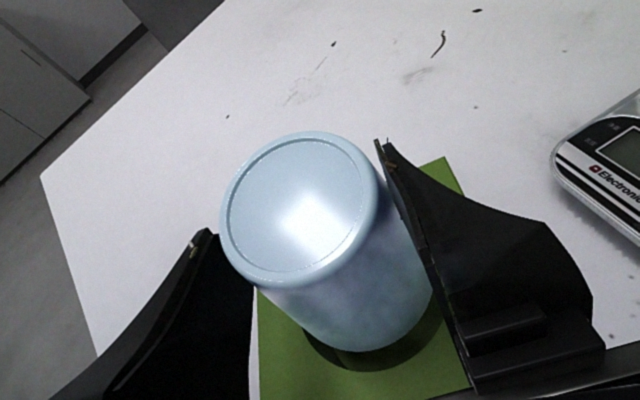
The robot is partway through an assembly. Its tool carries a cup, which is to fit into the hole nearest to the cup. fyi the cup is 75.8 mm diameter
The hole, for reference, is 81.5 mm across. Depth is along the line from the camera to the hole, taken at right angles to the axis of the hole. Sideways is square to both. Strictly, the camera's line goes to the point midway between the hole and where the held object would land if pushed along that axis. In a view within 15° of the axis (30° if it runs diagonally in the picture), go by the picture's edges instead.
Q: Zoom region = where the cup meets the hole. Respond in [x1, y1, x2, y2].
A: [150, 20, 530, 400]
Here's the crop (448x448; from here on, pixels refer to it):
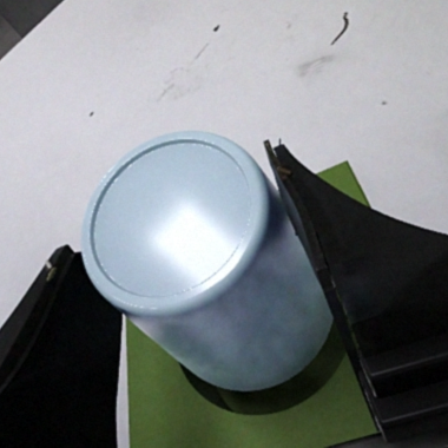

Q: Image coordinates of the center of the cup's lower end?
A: [243, 295]

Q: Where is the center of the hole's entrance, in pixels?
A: [256, 312]

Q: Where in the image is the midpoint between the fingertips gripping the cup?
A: [181, 217]

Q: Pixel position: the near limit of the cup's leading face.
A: [309, 363]

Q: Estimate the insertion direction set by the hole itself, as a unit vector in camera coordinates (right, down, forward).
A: [0.45, 0.53, 0.72]

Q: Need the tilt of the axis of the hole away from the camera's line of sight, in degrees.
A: 30°

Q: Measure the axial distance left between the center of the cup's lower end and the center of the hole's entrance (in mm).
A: 7.3 mm

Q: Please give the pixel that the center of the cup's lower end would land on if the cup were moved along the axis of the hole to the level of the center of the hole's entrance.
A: [249, 301]

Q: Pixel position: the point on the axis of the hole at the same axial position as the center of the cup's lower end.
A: [249, 305]

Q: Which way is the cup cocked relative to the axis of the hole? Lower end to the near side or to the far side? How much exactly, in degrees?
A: Far side, 11°

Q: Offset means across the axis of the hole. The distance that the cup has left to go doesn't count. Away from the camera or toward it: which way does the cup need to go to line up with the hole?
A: toward

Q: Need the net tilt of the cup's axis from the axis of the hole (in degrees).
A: 11°
